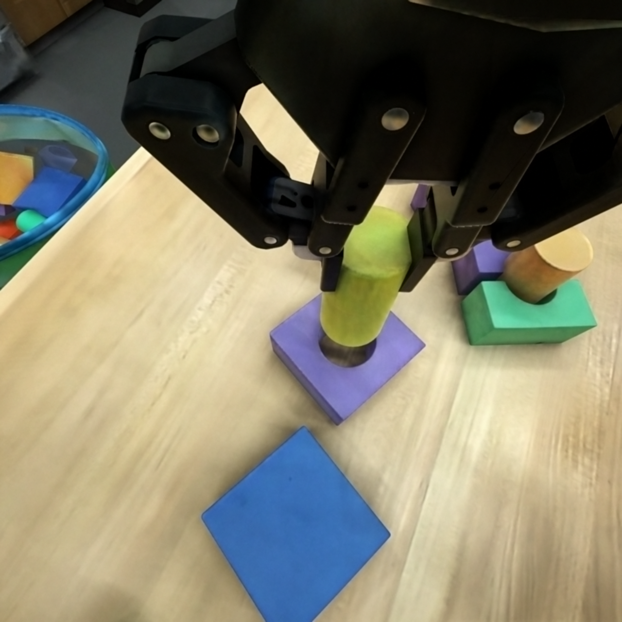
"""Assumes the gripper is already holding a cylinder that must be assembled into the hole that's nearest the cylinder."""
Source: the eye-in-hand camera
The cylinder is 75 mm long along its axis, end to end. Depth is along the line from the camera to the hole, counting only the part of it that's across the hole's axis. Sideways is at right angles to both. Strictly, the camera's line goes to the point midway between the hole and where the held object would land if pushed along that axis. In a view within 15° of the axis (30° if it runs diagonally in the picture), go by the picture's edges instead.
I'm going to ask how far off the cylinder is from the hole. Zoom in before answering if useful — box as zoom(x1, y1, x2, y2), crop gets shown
zoom(250, 210, 440, 400)
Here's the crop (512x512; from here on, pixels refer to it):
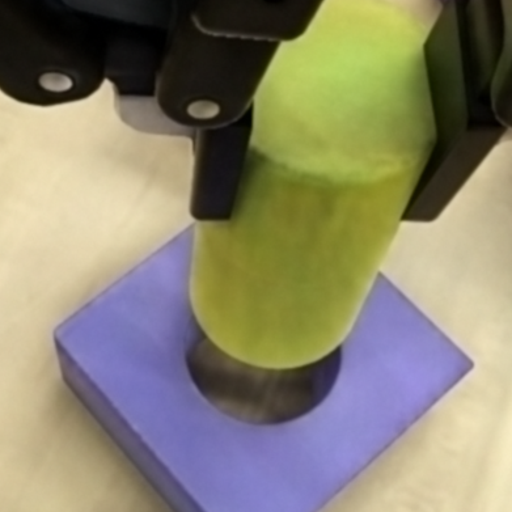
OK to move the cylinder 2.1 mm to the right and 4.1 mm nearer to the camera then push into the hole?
No. Swing the cylinder's top 3° nearer to the camera, pivoting on its bottom. Then make that move, and push it straight in.
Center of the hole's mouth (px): [262, 347]
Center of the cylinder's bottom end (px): [273, 291]
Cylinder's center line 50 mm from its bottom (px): [308, 168]
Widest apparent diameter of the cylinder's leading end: 169 px
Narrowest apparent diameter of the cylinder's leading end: 149 px
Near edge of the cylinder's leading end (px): [247, 364]
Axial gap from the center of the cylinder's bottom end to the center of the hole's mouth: 25.0 mm
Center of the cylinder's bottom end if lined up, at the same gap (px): [276, 310]
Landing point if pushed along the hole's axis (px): [260, 330]
